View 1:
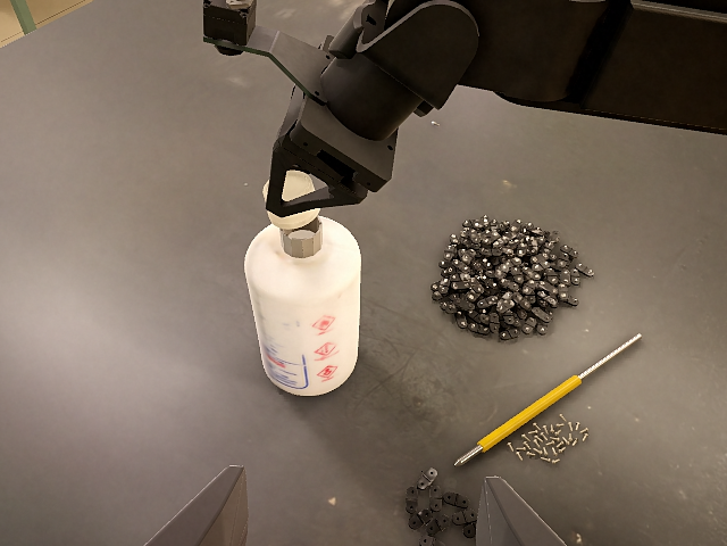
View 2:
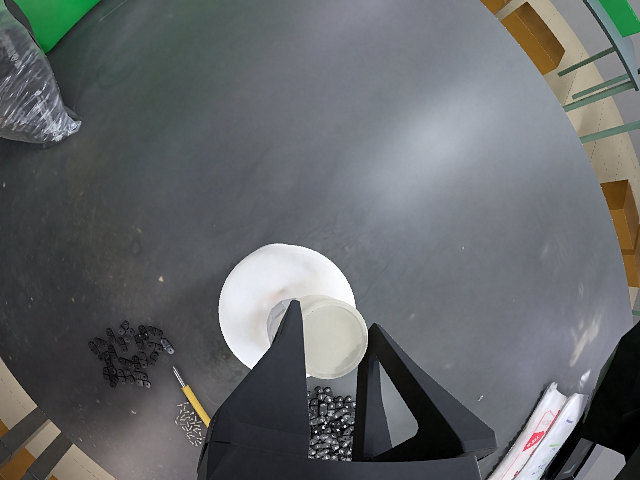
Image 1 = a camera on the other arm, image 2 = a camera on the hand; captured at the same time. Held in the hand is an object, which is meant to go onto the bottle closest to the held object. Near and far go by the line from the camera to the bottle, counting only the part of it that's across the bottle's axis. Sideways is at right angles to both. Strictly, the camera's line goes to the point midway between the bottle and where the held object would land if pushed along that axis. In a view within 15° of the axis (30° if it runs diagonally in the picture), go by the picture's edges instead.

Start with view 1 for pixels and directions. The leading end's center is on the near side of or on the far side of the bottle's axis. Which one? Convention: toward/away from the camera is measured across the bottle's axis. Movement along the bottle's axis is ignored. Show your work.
View 1: leading end at (295, 211), bottle at (300, 224)
View 2: leading end at (316, 332), bottle at (297, 334)
Let g be the gap along the axis, d the offset away from view 1's camera, and s the offset to the right in view 1
s ≈ -3.6 mm
In view 1 it looks 10.5 mm out along the axis: 0.7 g + 0.72 d = 10.5
In view 2 it looks 9.2 mm across the axis (right is positive): 0.9 d - 0.43 s = 9.2
Solving: g = 6.3 mm, d = 8.5 mm
Answer: far side
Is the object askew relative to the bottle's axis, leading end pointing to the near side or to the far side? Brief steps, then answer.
Leading end at (295, 211)
20 mm back along its center line: (289, 191)
If it were straight, that would be at (293, 191)
The difference has a component of 0.8 px to the far side
At about 0.93 px/mm, that's 0.8 / 0.93 = 0.9 mm
Its back end leans asin(0.9 / 20) = 3° that way, so its leading end points to the near side
Answer: near side
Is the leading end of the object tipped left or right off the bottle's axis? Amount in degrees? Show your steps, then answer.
Leading end at (295, 211)
20 mm back along its center line: (289, 191)
If it were straight, that would be at (293, 191)
The difference has a component of 4.5 px left
At about 1.37 px/mm, that's 4.5 / 1.37 = 3.3 mm
Its back end leans asin(3.3 / 20) = 9° that way, so its leading end points right
Answer: right, 9°
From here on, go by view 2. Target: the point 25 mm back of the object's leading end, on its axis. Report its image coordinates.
(330, 340)
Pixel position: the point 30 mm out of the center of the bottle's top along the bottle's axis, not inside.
(306, 355)
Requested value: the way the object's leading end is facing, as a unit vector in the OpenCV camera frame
[-0.26, 0.16, 0.95]
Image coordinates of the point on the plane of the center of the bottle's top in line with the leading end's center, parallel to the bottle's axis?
(313, 328)
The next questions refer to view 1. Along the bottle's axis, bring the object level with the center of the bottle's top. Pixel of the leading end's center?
(295, 217)
